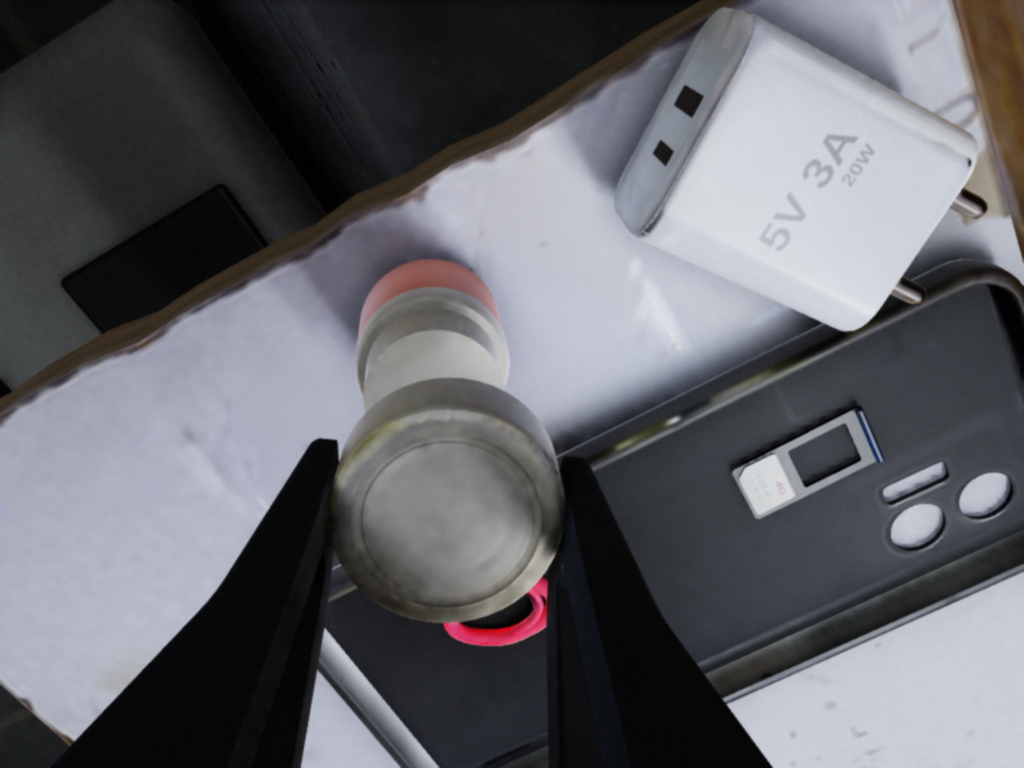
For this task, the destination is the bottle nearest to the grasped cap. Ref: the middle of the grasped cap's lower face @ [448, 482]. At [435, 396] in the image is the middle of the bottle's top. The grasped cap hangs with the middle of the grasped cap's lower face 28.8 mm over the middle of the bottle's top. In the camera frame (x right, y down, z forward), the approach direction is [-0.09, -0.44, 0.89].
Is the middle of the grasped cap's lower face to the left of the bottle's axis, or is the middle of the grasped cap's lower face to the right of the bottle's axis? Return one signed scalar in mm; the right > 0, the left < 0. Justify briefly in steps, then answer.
Leading end at [448, 482], bottle at [435, 396]
Gap along the axis ≈ 28.8 mm
Pushed straight on, it lands at [443, 391]
Its miss has a component of 8.6 px to the right
Scale that way ≈ 5.9 px/mm
Offset = 8.6 / 5.9 = 1.5 mm
So: 1.5
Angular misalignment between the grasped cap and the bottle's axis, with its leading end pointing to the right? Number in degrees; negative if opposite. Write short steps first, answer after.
Leading end at [448, 482]
10 mm back along its center line: [446, 516]
If it were straight, that would be at [451, 522]
The difference has a component of 4.0 px to the left
At about 7.55 px/mm, that's 4.0 / 7.55 = 0.5 mm
Its rear end leans asin(0.5 / 10) = 3° that way, so its leading end points to the right
So: 3
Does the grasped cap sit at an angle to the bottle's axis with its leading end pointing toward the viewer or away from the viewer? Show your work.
Leading end at [448, 482]
10 mm back along its center line: [446, 516]
If it were straight, that would be at [451, 522]
The difference has a component of 6.3 px toward the viewer
At about 6.27 px/mm, that's 6.3 / 6.27 = 1.0 mm
Its rear end leans asin(1.0 / 10) = 6° that way, so its leading end points away from the viewer
So: away
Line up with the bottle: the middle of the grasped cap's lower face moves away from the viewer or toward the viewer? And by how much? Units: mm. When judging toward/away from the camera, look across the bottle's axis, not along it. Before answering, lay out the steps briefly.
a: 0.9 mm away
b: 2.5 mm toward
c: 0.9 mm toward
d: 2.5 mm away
Leading end at [448, 482], bottle at [435, 396]
Gap along the axis ≈ 28.8 mm
Pushed straight on, it lands at [443, 391]
Its miss has a component of 4.8 px toward the viewer
Scale that way ≈ 5.24 px/mm
Offset = 4.8 / 5.24 = 0.9 mm
So: a
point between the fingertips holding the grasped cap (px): [449, 471]
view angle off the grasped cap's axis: 27 degrees
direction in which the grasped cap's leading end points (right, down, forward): [-0.04, -0.35, 0.94]
